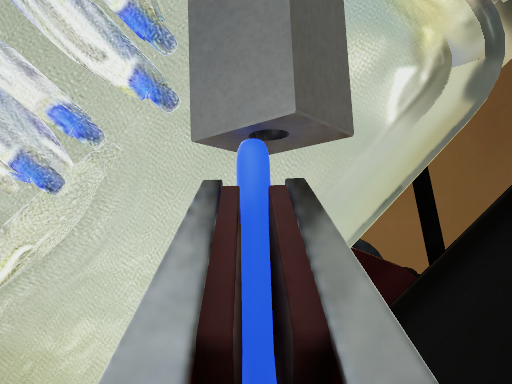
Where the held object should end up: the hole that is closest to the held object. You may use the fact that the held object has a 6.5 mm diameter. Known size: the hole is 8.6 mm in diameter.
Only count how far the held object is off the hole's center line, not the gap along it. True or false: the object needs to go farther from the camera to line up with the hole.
True
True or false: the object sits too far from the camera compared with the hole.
False
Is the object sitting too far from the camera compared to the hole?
No
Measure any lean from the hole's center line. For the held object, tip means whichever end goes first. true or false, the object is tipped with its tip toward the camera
false
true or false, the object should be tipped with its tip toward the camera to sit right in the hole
true
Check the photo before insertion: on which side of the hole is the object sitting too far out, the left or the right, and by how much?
The left, 3.4 mm
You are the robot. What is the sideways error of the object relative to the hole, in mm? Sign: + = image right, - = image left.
-3.4 mm
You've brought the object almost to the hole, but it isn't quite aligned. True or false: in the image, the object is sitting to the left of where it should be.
True
